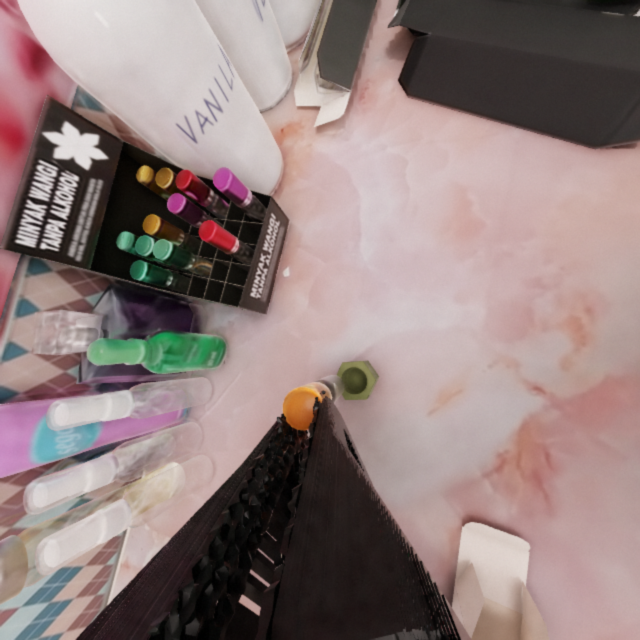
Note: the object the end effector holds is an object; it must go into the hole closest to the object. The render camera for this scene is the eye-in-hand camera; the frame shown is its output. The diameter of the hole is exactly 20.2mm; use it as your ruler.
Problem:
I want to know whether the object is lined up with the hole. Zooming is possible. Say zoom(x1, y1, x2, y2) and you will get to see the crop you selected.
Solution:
zoom(310, 340, 410, 440)
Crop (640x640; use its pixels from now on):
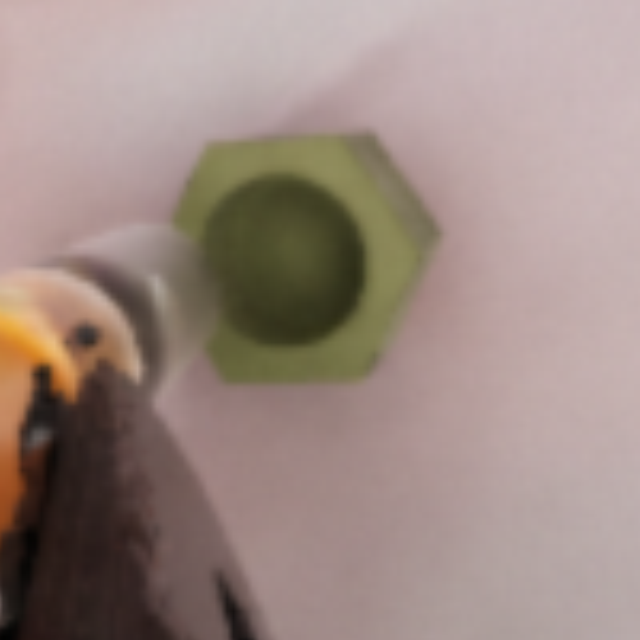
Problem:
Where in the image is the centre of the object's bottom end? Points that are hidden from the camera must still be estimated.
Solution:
x=151, y=295
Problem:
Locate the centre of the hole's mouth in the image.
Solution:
x=281, y=260
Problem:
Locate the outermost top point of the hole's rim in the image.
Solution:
x=279, y=173
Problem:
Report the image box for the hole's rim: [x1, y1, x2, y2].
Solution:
[199, 174, 366, 347]
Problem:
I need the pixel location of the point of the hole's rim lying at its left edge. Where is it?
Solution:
x=198, y=257
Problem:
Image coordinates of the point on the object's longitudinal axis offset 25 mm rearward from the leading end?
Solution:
x=115, y=321
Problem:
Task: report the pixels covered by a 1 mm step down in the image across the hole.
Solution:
8.6
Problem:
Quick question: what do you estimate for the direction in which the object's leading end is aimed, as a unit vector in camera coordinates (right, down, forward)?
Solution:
[0.20, 0.16, 0.97]
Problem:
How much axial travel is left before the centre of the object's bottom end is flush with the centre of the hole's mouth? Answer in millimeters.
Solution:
Hard to tell when looking along the axis: about 0 to 17 mm. A look from the side would help.
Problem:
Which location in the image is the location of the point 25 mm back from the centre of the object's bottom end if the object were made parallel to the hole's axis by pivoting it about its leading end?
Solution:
x=86, y=324
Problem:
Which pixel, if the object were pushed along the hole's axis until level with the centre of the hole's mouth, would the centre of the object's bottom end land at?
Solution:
x=178, y=283
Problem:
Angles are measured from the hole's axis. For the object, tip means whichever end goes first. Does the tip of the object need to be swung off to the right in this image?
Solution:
Yes.
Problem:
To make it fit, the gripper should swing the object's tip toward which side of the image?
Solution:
Right
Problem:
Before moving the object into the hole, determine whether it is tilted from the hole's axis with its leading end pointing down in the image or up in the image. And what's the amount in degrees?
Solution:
1 degree down
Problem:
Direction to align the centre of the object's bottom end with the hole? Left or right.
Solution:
Right
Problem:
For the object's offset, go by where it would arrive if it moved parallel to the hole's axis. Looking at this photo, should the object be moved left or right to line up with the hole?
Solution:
It should be moved right.
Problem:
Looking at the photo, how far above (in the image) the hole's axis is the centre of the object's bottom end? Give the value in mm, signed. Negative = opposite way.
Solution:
-3.1
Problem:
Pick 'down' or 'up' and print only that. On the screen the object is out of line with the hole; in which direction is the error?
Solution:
down
